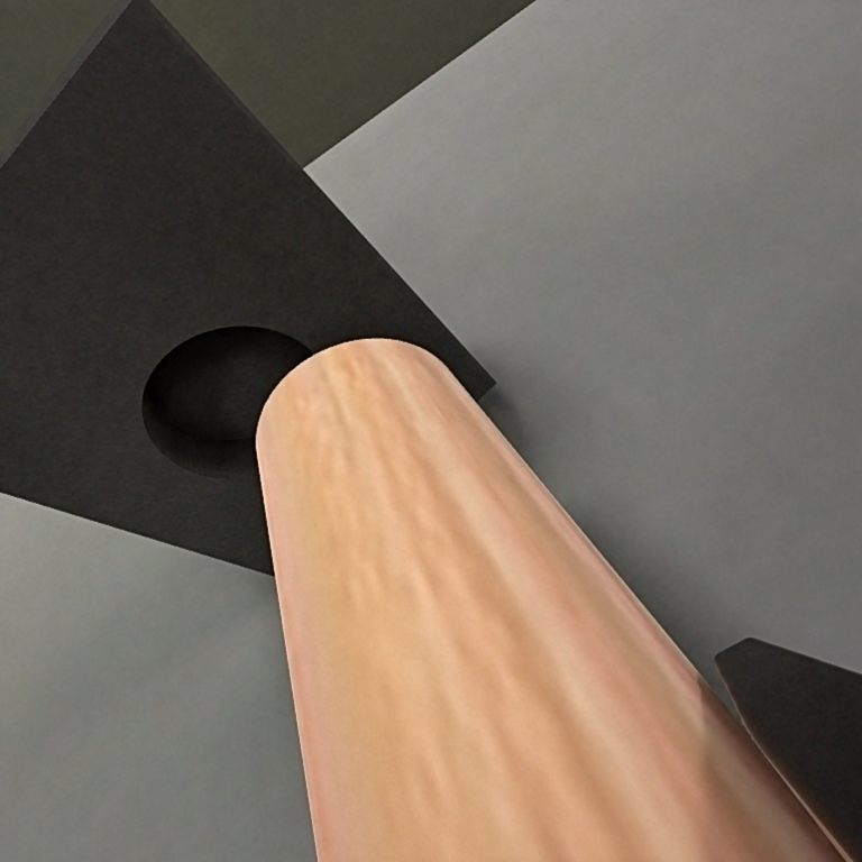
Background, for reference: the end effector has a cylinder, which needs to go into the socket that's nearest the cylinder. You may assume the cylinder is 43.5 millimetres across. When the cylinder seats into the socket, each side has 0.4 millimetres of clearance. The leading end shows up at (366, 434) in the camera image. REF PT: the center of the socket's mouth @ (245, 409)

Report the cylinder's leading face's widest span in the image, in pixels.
212 px
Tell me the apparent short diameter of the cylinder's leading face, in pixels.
166 px
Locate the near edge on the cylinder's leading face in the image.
(337, 343)
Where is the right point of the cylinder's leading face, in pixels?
(461, 399)
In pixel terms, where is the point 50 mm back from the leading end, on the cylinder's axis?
(464, 649)
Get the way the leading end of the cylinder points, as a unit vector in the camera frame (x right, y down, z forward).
[-0.36, -0.56, 0.75]
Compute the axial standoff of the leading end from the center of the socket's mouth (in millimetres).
31.4 mm
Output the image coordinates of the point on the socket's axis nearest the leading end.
(268, 491)
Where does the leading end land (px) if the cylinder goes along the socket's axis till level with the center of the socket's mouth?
(325, 364)
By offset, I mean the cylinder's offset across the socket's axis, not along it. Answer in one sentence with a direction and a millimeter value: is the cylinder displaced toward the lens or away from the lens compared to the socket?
It is displaced 4.1 mm toward the lens.
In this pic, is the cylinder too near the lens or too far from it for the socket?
Too near
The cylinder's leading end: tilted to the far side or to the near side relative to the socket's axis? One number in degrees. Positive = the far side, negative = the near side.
2
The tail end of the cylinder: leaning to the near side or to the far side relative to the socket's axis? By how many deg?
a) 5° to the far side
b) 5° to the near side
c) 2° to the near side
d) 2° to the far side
c
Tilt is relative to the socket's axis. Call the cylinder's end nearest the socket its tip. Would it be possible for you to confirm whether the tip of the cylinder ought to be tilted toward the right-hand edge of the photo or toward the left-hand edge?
It ought to be tilted toward the left-hand edge.
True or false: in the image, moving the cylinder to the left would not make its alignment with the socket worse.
True
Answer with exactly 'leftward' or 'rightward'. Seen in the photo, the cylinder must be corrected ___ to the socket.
leftward
